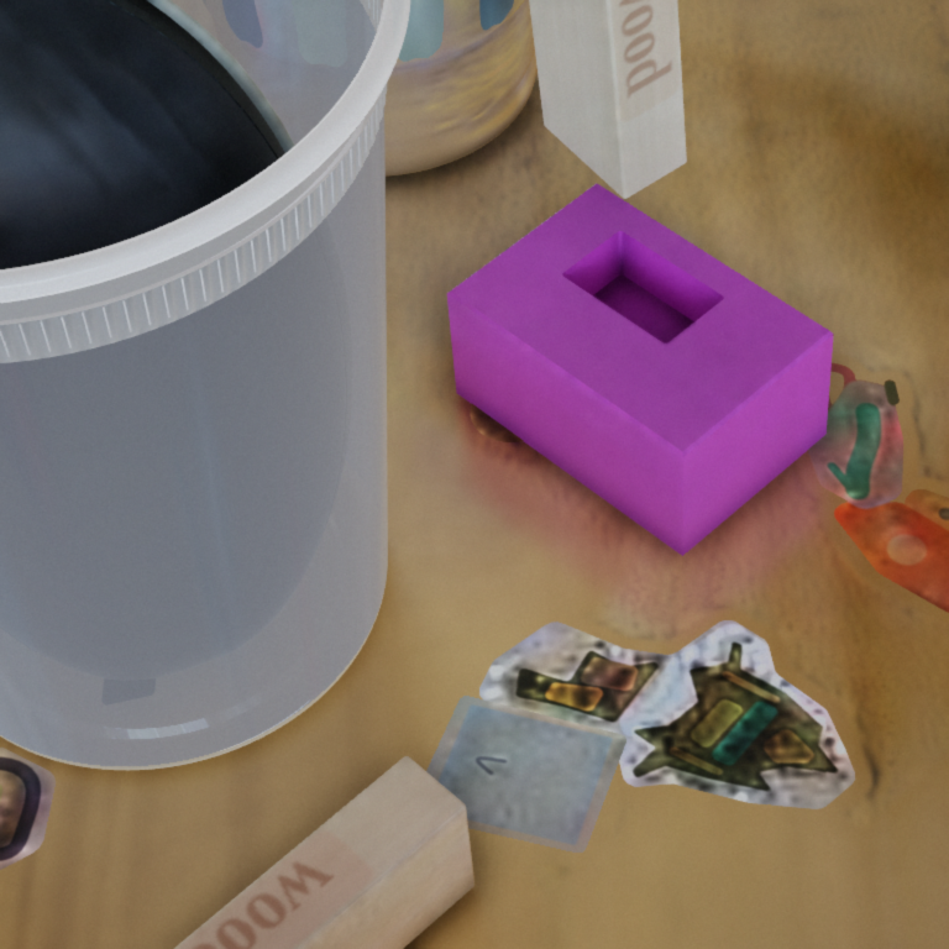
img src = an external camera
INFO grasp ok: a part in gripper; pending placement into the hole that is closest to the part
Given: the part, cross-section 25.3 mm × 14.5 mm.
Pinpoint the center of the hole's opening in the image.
[642, 286]

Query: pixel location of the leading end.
[614, 144]

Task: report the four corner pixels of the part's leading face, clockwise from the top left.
[542, 126], [605, 89], [688, 163], [624, 201]

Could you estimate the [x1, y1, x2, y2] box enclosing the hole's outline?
[560, 229, 725, 344]

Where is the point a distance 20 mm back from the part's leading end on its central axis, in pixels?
[607, 64]

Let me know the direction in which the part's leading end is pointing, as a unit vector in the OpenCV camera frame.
[0.11, 0.60, 0.79]

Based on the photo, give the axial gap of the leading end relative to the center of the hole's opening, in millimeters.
27.8

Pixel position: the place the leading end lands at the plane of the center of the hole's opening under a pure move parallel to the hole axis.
[617, 252]

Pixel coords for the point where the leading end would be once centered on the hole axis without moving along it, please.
[641, 177]

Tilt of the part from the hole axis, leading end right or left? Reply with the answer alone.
right

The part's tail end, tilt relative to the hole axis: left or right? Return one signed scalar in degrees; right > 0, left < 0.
-3

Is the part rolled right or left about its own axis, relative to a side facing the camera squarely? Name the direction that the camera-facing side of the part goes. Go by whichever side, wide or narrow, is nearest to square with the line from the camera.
right

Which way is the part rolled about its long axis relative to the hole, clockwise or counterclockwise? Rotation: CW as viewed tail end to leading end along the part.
clockwise

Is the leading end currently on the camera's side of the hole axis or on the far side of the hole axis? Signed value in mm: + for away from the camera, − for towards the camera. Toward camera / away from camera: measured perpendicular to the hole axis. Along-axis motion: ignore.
9.1

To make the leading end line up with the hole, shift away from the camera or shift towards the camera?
towards

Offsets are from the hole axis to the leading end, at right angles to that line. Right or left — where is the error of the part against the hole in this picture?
Left

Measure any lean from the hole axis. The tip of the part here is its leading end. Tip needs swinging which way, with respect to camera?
Toward the camera.

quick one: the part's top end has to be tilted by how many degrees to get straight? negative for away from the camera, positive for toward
-3°
